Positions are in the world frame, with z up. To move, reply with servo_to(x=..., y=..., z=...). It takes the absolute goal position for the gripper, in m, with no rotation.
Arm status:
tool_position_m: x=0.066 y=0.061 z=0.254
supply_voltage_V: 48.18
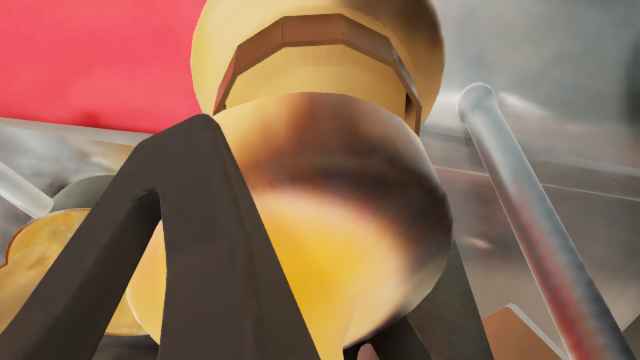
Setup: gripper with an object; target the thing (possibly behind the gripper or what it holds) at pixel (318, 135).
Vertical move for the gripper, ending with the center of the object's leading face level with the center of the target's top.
servo_to(x=0.066, y=0.061, z=0.218)

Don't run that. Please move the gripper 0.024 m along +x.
servo_to(x=0.090, y=0.061, z=0.254)

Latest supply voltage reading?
48.18 V
